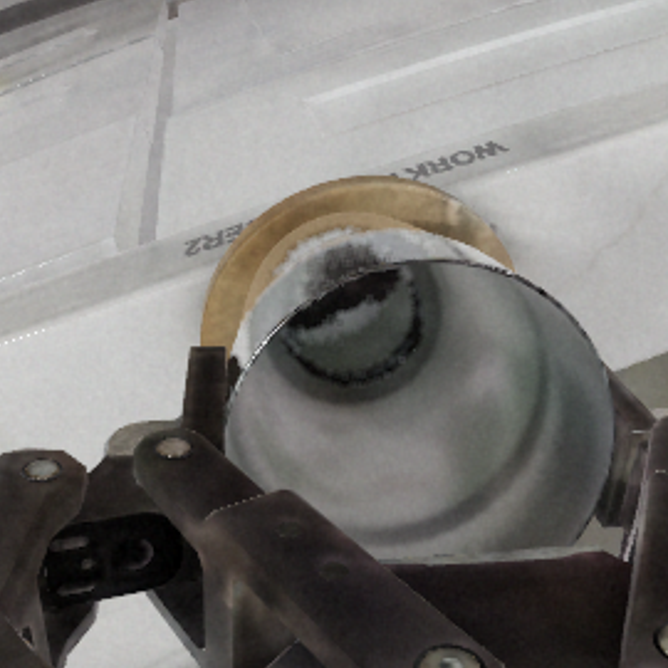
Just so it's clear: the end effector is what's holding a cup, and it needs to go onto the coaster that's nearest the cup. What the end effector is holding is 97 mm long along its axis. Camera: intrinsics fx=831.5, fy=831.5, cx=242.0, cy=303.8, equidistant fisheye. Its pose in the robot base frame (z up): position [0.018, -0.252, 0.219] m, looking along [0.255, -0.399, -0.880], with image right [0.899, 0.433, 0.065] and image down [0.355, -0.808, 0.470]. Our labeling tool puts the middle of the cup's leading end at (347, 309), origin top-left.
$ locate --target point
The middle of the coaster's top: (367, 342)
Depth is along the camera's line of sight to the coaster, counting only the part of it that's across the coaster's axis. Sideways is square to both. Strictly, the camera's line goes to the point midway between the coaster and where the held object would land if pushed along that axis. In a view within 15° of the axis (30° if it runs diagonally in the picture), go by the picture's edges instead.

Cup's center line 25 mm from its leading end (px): (361, 333)
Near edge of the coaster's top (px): (312, 197)
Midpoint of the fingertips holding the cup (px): (385, 375)
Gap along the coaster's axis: 0.008 m
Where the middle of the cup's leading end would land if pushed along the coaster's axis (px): (342, 295)

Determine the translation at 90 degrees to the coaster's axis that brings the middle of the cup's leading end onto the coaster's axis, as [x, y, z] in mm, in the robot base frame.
[14.4, -10.7, 0.0]

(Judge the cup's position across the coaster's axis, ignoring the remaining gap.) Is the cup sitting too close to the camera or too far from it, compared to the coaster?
Too close

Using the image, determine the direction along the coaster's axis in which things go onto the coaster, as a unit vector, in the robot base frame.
[0.00, 0.00, -1.00]

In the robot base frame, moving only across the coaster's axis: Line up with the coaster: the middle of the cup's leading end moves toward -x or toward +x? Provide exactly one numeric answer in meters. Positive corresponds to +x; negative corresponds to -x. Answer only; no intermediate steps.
+0.014

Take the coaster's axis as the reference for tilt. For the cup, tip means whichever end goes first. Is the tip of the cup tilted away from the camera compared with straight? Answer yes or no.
yes

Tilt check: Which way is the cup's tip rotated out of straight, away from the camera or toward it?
The tip is rotated 15° away from the camera.
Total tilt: 15°
